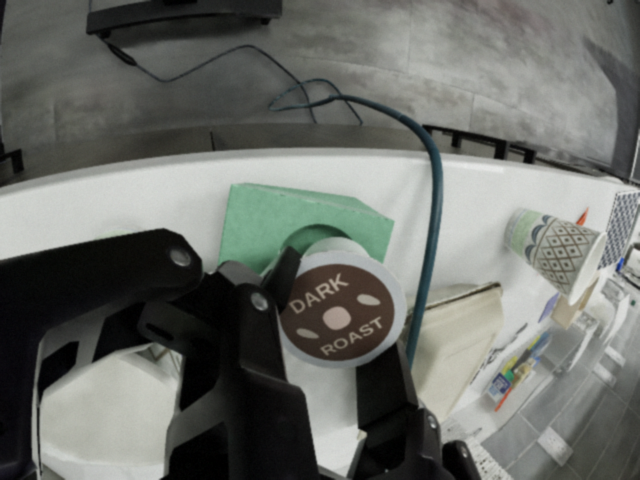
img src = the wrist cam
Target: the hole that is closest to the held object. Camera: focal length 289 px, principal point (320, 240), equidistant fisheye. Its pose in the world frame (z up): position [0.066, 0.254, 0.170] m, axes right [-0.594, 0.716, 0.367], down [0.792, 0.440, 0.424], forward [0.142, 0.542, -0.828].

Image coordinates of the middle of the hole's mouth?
(318, 265)
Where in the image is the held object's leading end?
(336, 271)
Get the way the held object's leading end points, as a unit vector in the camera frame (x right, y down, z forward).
[0.05, -0.28, 0.96]
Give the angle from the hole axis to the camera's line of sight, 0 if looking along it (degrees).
17 degrees
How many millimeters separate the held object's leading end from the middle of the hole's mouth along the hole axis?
2.3 mm
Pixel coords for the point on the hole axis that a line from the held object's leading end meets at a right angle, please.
(318, 266)
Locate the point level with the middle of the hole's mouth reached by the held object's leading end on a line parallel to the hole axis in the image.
(335, 270)
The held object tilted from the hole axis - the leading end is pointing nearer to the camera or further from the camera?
Nearer
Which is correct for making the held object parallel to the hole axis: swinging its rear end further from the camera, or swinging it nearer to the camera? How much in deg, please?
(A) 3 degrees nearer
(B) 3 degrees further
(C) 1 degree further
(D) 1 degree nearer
A
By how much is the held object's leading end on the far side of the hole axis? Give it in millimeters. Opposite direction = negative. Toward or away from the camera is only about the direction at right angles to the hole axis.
+4.5
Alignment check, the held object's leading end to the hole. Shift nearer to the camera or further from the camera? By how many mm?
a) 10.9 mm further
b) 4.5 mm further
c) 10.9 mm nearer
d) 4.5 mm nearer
d
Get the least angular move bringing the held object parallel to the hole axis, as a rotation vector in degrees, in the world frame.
[-1, -6, -3]
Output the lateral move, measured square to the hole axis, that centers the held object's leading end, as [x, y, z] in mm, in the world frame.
[3.0, -7.9, -3.5]
